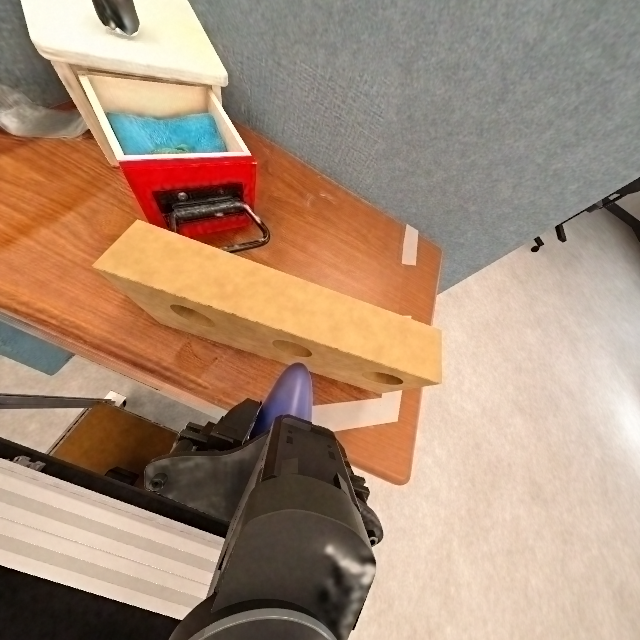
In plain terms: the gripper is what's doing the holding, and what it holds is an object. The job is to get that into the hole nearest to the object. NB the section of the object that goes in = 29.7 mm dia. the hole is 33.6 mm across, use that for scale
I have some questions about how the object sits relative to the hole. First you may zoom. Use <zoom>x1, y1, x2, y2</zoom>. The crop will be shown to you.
<zoom>240, 310, 350, 420</zoom>
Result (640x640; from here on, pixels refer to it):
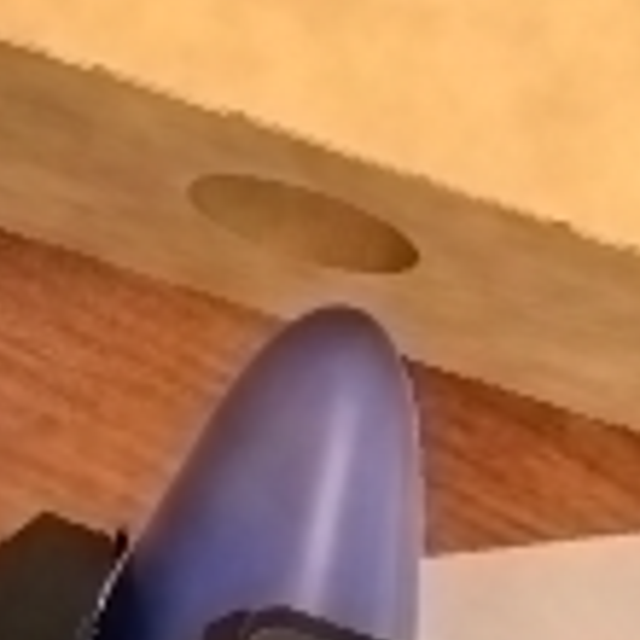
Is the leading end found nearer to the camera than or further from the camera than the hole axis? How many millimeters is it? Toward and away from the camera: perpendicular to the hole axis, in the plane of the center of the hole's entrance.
Hard to tell from this view: probably between 8 mm nearer and 4 mm further. I'd look again from closer, or from another side.
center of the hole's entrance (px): [302, 227]
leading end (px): [352, 307]
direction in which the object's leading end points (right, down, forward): [0.23, -0.85, 0.47]
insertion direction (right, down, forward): [0.25, -0.86, 0.44]
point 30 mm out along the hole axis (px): [229, 443]
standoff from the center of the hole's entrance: 9 mm
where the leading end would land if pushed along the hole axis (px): [372, 244]
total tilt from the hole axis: 2°
